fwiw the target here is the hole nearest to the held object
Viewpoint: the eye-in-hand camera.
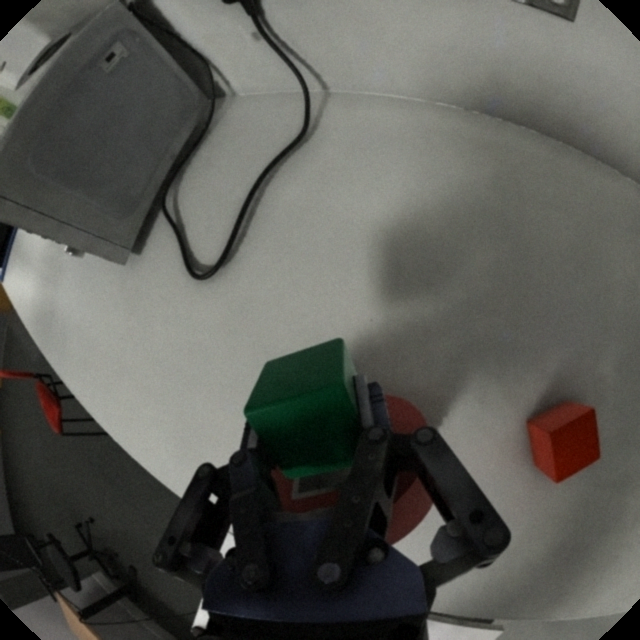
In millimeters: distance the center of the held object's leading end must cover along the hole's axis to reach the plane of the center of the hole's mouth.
14 mm

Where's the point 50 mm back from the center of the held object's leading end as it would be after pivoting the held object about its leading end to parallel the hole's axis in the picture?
[289, 373]

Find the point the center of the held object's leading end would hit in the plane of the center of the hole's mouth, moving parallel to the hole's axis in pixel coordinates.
[341, 455]

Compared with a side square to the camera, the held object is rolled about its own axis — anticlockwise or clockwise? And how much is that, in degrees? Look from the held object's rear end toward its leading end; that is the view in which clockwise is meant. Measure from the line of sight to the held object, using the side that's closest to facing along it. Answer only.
clockwise, 20°

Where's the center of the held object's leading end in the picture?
[331, 440]

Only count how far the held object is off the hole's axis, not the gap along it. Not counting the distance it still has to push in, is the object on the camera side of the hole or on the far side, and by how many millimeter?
On the camera side, 4 mm.

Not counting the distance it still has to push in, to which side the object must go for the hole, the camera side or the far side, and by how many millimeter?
To the far side, 4 mm.

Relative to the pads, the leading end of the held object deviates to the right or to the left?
right

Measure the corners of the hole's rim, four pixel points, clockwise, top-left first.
[306, 436], [373, 413], [381, 472], [297, 493]

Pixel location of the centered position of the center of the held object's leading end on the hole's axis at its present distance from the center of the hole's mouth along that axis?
[328, 437]

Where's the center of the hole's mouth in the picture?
[338, 452]

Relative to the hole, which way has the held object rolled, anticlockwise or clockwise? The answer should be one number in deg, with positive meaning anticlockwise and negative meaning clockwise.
0

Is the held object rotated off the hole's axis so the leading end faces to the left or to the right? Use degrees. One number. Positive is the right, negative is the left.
-4

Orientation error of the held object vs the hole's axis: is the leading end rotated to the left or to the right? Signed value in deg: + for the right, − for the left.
-4

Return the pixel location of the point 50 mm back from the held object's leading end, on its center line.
[296, 371]
